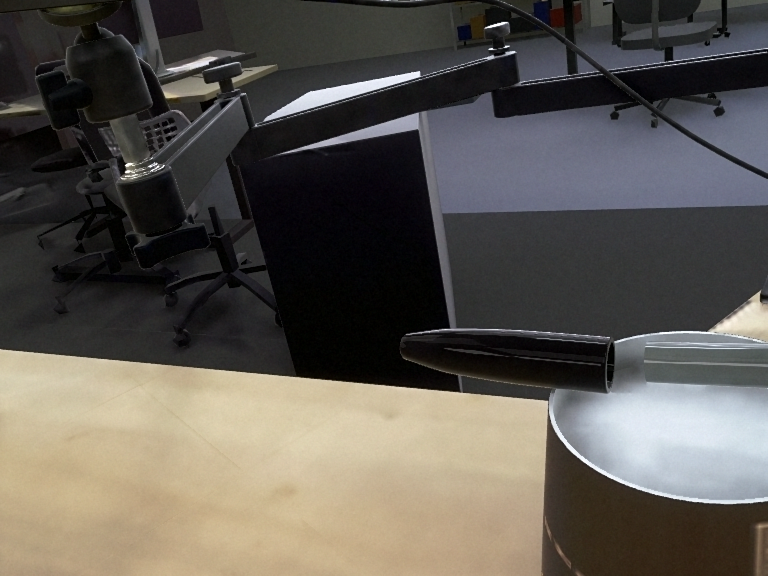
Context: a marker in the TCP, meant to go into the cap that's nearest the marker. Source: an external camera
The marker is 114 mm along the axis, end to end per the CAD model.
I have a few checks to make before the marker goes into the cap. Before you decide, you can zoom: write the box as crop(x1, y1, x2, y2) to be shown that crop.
crop(518, 280, 768, 530)
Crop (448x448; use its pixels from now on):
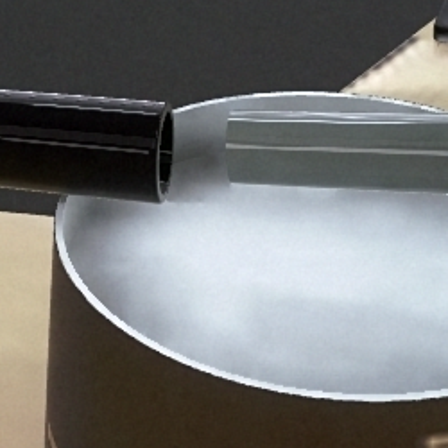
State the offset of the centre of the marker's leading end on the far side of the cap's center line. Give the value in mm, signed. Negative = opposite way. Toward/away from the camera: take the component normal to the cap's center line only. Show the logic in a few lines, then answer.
Leading end at (232, 146), cap at (165, 152)
Gap along the axis ≈ 7.7 mm
Pushed straight in, it lands at (165, 140)
Its miss has a component of 0.9 px to the near side
Scale that way ≈ 1.27 px/mm
Offset = 0.9 / 1.27 = 0.7 mm
=> -0.7
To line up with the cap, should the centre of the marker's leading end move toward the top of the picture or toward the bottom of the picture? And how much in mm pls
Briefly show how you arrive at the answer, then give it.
Leading end at (232, 146), cap at (165, 152)
Gap along the axis ≈ 7.7 mm
Pushed straight in, it lands at (165, 140)
Its miss has a component of 12.0 px toward the top of the picture
Scale that way ≈ 8.1 px/mm
Offset = 12.0 / 8.1 = 1.5 mm
=> 1.5 mm down
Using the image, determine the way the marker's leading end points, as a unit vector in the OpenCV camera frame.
[-0.87, 0.02, 0.50]
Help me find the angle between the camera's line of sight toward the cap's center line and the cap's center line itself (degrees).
81
